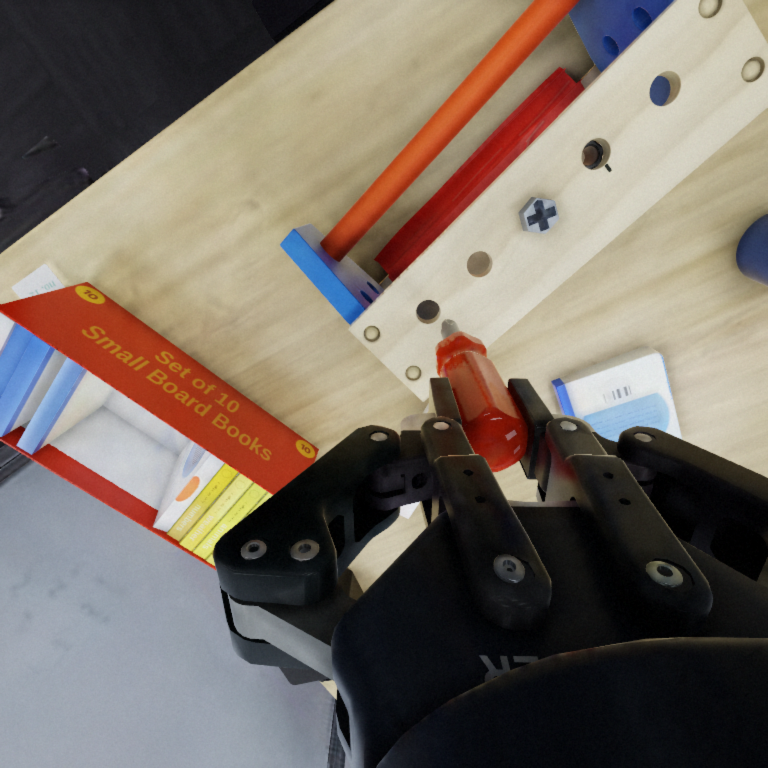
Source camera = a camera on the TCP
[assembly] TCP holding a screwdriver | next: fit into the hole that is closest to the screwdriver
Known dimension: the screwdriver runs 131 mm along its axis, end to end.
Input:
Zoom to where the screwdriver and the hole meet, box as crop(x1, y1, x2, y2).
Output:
crop(390, 280, 490, 380)
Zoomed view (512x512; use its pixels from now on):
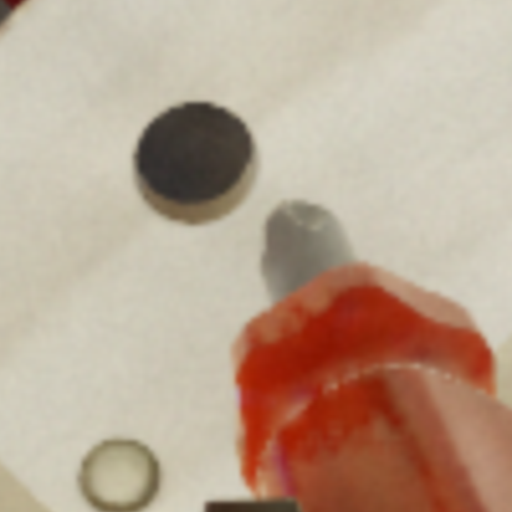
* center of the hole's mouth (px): (196, 164)
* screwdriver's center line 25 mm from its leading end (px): (317, 288)
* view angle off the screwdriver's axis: 19°
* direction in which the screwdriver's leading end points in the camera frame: [0.01, -0.44, 0.90]
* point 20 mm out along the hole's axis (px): (204, 207)
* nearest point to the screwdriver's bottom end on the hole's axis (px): (199, 183)
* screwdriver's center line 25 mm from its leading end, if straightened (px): (309, 278)
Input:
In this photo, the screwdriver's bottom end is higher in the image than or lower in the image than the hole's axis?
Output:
lower
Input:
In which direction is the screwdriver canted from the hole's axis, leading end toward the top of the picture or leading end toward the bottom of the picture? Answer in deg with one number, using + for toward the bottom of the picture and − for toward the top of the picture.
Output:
-3
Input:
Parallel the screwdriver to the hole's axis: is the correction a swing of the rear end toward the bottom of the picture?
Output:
no
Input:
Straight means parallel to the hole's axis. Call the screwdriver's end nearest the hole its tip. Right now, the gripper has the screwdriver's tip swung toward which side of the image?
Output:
Left
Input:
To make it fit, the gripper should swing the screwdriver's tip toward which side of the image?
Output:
Right
